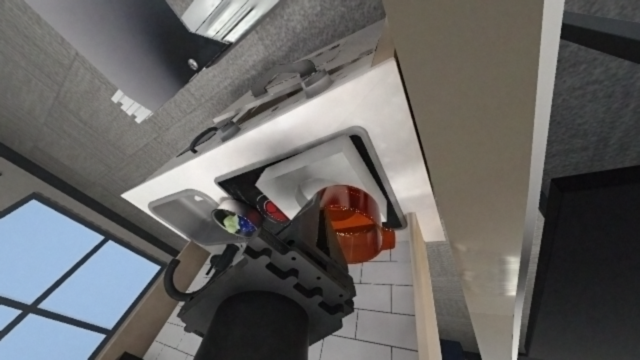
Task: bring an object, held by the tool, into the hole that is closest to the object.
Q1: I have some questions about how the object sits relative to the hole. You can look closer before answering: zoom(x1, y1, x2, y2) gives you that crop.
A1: zoom(260, 130, 450, 320)
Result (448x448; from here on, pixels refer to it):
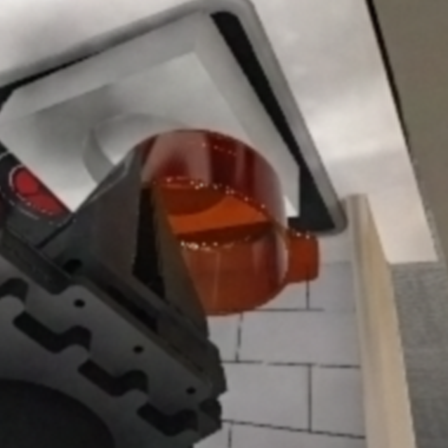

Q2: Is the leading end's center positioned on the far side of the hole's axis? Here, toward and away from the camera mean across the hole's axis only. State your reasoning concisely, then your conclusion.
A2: Leading end at [197, 192], hole at [154, 169]
Gap along the axis ≈ 20.1 mm
Pushed straight in, it lands at [203, 161]
Its miss has a component of 19.7 px towards the camera
Scale that way ≈ 1.22 px/mm
Offset = 19.7 / 1.22 = 16.1 mm
Answer: no

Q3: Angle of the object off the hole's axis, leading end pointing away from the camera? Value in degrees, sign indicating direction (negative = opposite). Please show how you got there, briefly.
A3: If it were straight, the object would be seen about 53° from end-on
It's seen about 44° from end-on
Its tail end leans 53 - 44 = 9° towards the camera, so its leading end points away from the camera
Answer: +9

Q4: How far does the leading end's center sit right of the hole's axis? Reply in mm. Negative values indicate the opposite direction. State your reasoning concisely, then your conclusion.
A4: Leading end at [197, 192], hole at [154, 169]
Gap along the axis ≈ 20.1 mm
Pushed straight in, it lands at [203, 161]
Its miss has a component of 45.4 px right
Scale that way ≈ 1.9 px/mm
Offset = 45.4 / 1.9 = 23.9 mm
Answer: +23.9
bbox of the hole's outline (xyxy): [82, 113, 231, 215]
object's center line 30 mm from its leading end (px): [190, 240]
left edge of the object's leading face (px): [118, 173]
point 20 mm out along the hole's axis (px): [146, 199]
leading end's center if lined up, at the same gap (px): [146, 199]
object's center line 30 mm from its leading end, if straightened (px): [186, 246]
